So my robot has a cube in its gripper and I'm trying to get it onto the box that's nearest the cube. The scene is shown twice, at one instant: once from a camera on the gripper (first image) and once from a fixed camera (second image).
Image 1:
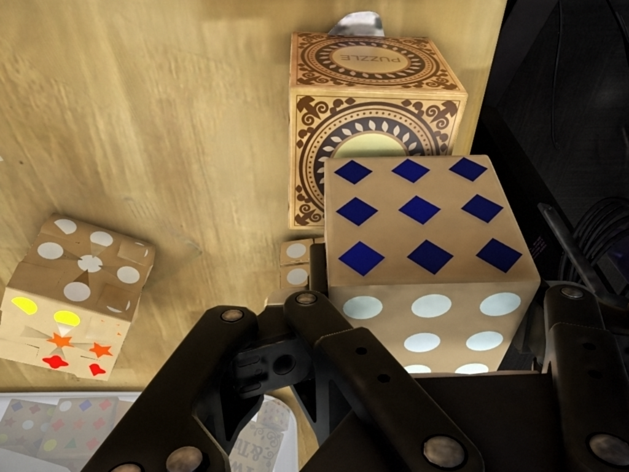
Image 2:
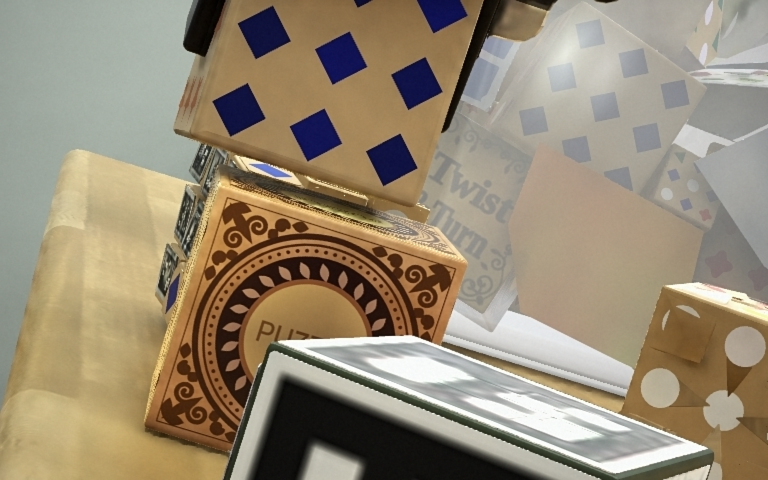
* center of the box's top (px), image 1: [369, 168]
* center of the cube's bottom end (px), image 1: [397, 213]
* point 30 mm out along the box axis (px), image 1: [380, 222]
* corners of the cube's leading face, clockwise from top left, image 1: [323, 156], [488, 152], [457, 259], [324, 262]
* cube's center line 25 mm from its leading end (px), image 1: [407, 263]
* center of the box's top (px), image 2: [337, 207]
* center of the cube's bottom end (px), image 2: [288, 170]
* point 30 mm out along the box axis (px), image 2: [375, 85]
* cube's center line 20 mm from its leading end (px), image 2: [313, 91]
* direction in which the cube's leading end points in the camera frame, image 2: [-0.31, 0.95, 0.01]
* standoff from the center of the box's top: 3 mm
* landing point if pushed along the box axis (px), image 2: [283, 184]
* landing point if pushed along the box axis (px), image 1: [396, 207]
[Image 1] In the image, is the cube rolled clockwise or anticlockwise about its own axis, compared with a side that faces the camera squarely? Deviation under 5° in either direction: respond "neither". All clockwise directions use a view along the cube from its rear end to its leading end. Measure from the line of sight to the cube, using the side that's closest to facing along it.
clockwise
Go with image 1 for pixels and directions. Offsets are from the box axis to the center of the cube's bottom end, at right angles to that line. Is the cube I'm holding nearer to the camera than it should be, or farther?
It's farther than it should be.
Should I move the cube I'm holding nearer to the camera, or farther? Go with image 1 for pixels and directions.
I should move it nearer.
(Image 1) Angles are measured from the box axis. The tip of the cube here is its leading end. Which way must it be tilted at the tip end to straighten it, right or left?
left
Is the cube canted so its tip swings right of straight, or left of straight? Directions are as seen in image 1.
Right
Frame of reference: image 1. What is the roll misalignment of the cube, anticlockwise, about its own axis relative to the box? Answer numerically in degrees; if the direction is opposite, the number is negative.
4
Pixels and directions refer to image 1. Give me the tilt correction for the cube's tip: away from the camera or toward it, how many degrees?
Away from the camera, 5°
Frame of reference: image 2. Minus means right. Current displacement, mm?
14 mm
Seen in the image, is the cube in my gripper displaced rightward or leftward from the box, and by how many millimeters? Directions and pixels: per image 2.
Leftward, 14 mm
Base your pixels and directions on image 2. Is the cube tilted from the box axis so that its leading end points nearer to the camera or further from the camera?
nearer
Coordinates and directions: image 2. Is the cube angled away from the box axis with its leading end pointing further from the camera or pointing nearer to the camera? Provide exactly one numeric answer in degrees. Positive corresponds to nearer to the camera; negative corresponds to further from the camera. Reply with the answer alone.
5
